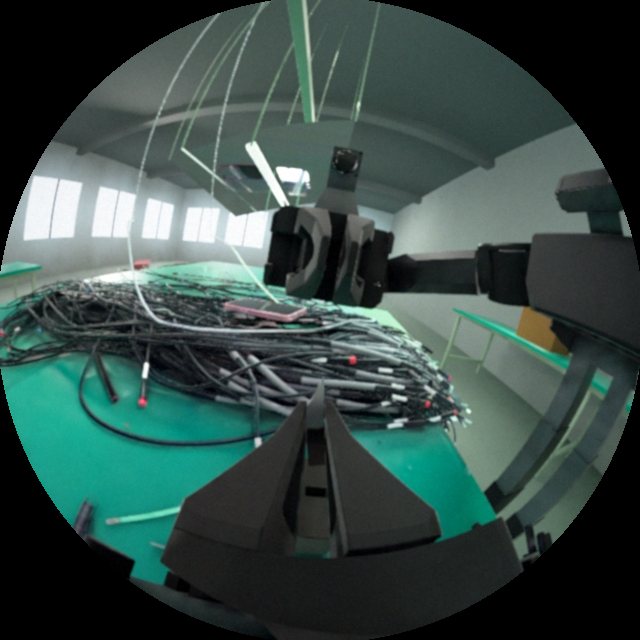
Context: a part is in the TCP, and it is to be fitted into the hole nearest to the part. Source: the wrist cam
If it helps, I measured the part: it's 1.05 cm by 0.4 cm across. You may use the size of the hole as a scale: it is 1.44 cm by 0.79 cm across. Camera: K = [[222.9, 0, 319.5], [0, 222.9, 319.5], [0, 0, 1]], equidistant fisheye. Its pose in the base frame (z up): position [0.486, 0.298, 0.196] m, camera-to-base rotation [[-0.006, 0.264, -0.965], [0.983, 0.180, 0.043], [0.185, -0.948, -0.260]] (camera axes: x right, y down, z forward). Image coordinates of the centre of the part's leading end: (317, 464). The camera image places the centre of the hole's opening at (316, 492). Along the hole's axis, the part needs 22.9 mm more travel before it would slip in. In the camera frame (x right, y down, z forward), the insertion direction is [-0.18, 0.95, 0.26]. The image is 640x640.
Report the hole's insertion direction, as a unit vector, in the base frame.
[0.00, 0.00, -1.00]
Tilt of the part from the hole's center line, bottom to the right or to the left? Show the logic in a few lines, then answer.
Bottom at (317, 464)
50 mm back along its center line: (315, 401)
If it were straight, that would be at (336, 399)
The difference has a component of 18.5 px to the left
At about 2.19 px/mm, that's 18.5 / 2.19 = 8.4 mm
Its rear end leans asin(8.4 / 50) = 10° that way, so its bottom points to the right
Answer: right
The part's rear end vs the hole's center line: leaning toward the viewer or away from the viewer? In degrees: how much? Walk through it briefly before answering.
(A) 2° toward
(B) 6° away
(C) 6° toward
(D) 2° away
Bottom at (317, 464)
50 mm back along its center line: (315, 401)
If it were straight, that would be at (336, 399)
The difference has a component of 6.6 px toward the viewer
At about 1.25 px/mm, that's 6.6 / 1.25 = 5.3 mm
Its rear end leans asin(5.3 / 50) = 6° that way, so its bottom points away from the viewer
Answer: C
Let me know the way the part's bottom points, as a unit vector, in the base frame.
[-0.06, 0.19, -0.98]
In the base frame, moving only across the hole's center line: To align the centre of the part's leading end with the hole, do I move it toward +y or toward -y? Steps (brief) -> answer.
Move to the right ≈ 5.4 mm, along [0.24, 0.97, 0.00]
Move away from the viewer ≈ -5.5 mm, along [-0.97, 0.24, 0.00]
y: 5.4 × 0.97 + -5.5 × 0.24 = 3.9 mm
Answer: +y
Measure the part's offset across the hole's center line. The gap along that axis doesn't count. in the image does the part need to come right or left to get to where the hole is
right
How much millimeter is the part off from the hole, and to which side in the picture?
5.4 mm to the left
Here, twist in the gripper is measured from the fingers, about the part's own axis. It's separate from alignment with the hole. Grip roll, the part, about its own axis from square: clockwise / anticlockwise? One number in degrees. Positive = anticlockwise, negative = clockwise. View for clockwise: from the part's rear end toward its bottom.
7
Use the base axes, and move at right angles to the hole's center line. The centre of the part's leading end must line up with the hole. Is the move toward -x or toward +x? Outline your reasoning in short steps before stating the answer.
Move to the right ≈ 5.4 mm, along [0.24, 0.97, 0.00]
Move away from the viewer ≈ -5.5 mm, along [-0.97, 0.24, 0.00]
x: 5.4 × 0.24 + -5.5 × -0.97 = 6.6 mm
Answer: +x
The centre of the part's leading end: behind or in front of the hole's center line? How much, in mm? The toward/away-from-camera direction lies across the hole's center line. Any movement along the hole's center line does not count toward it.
behind, 5.5 mm
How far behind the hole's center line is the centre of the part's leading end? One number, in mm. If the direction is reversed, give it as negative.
5.5
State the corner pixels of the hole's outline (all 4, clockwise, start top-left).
(305, 485), (327, 488), (327, 497), (304, 495)
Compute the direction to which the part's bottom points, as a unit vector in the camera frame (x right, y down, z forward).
[0.00, 0.95, 0.32]
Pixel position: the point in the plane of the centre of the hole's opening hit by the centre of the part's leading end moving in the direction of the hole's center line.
(310, 483)
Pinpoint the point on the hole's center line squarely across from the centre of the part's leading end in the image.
(323, 473)
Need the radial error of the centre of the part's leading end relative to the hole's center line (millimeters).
7.7 mm
